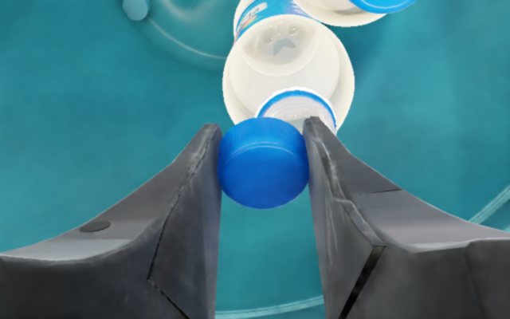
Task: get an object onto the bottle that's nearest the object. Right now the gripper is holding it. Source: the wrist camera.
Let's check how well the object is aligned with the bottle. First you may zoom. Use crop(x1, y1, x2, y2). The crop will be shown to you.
crop(180, 30, 440, 290)
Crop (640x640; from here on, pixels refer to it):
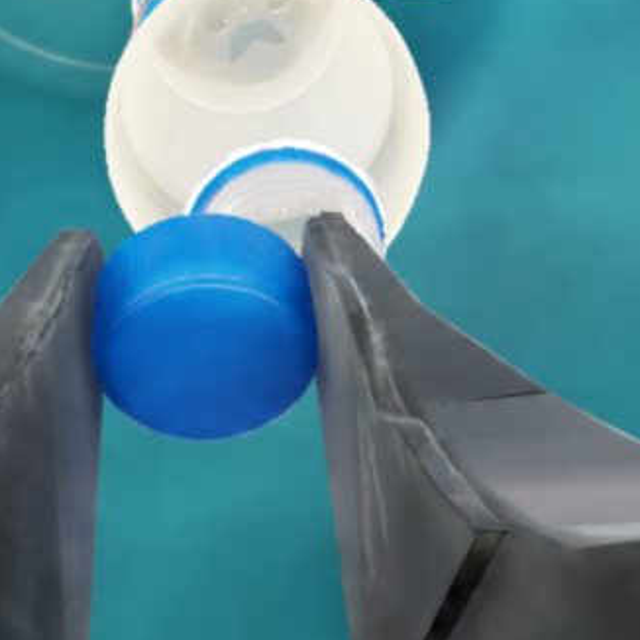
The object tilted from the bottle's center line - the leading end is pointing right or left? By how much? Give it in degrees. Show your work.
Leading end at [203, 305]
10 mm back along its center line: [205, 351]
If it were straight, that would be at [204, 341]
The difference has a component of 0.4 px right
At about 7.62 px/mm, that's 0.4 / 7.62 = 0.1 mm
Its rear end leans asin(0.1 / 10) = 1° that way, so its leading end points left
Answer: Left, 1°
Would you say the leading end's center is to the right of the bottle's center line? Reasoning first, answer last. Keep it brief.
Leading end at [203, 305], bottle at [292, 284]
Gap along the axis ≈ 4.0 mm
Pushed straight on, it lands at [203, 292]
Its miss has a component of 89.9 px left
Scale that way ≈ 7.05 px/mm
Offset = 89.9 / 7.05 = 12.8 mm
Answer: No
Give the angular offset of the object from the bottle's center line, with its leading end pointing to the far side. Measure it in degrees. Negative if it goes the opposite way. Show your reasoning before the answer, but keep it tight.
If it were straight, the object would be seen about 28° from end-on
It's seen about 37° from end-on
Its rear end leans 37 - 28 = 9° to the far side, so its leading end points to the near side
Answer: -9
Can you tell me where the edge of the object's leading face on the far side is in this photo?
[214, 386]
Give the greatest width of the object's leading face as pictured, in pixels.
219 px
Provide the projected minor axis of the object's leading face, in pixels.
174 px
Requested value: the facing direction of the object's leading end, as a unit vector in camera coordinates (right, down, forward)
[-0.02, -0.61, 0.79]
